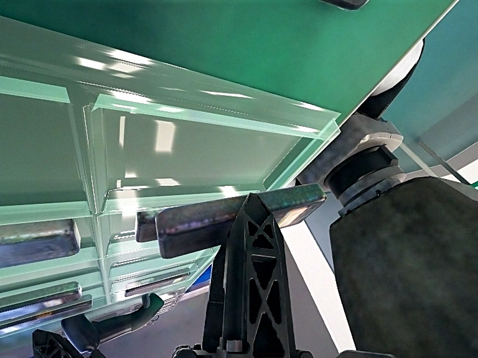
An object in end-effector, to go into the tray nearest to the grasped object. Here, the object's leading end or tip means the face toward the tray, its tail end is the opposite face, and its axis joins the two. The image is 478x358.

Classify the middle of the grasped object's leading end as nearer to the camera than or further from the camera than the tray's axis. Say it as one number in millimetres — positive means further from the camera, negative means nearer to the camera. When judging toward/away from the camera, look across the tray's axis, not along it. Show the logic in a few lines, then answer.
Leading end at [242, 209], tray at [222, 173]
Gap along the axis ≈ 25.1 mm
Pushed straight in, it lands at [231, 180]
Its miss has a component of 10.1 px further from the camera
Scale that way ≈ 0.7 px/mm
Offset = 10.1 / 0.7 = 14.4 mm
=> 14.4

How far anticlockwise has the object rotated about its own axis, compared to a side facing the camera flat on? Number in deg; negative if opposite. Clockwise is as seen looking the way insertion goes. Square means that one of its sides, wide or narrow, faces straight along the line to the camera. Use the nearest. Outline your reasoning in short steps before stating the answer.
Across its leading end, its midline runs from [158, 226] to [304, 196]
Square to the camera, that would run from [168, 238] to [315, 180]
So it's rolled about 25° clockwise
=> -25

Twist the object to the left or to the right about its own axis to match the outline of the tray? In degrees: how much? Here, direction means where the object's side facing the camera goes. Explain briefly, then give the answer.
Across its leading end, its midline runs from [158, 226] to [304, 196]
Matched to the tray, that would run from [158, 218] to [297, 203]
So it's rolled about 11° to the left
=> 11° right
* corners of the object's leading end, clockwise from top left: [155, 208], [319, 181], [292, 209], [159, 239]
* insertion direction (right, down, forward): [-0.34, -0.80, 0.50]
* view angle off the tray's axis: 57°
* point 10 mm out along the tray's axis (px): [227, 184]
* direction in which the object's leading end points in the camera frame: [-0.33, -0.79, 0.51]
